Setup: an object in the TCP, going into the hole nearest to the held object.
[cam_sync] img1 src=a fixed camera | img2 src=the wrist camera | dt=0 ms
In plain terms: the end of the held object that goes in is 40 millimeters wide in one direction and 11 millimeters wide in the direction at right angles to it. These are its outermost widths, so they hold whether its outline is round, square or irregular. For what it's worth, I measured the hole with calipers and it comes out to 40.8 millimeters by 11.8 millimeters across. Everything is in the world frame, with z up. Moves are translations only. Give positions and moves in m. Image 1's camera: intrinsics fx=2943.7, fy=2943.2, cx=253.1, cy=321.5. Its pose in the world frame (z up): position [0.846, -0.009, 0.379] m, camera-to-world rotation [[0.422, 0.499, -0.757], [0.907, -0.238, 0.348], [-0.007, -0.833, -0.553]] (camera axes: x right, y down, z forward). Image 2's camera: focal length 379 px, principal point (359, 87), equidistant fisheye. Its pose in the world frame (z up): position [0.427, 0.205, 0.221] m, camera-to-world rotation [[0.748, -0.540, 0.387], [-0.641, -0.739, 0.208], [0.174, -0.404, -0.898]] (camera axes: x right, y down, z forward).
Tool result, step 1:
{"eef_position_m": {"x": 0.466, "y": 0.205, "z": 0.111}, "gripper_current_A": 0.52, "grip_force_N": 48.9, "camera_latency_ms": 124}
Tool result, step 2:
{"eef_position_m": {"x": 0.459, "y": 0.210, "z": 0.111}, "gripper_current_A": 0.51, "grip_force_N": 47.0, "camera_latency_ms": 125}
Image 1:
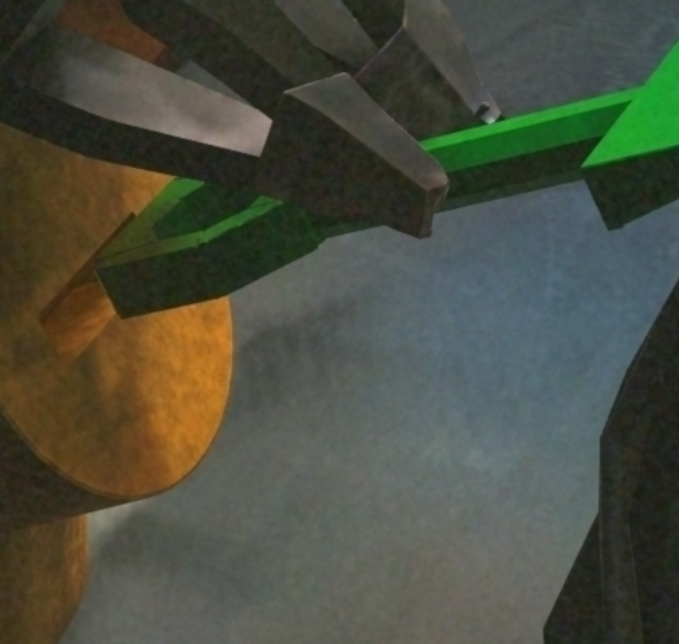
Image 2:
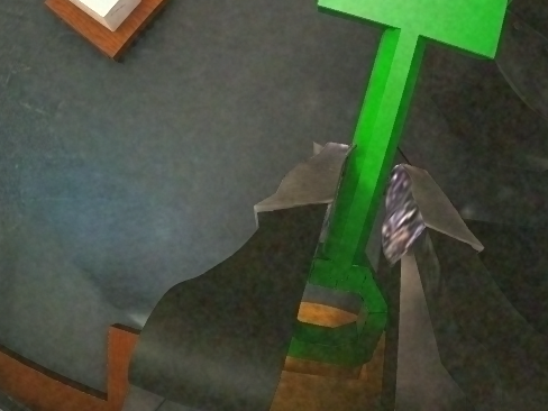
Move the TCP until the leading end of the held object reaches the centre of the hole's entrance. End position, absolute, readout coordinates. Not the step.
{"x": 0.455, "y": 0.202, "z": 0.101}
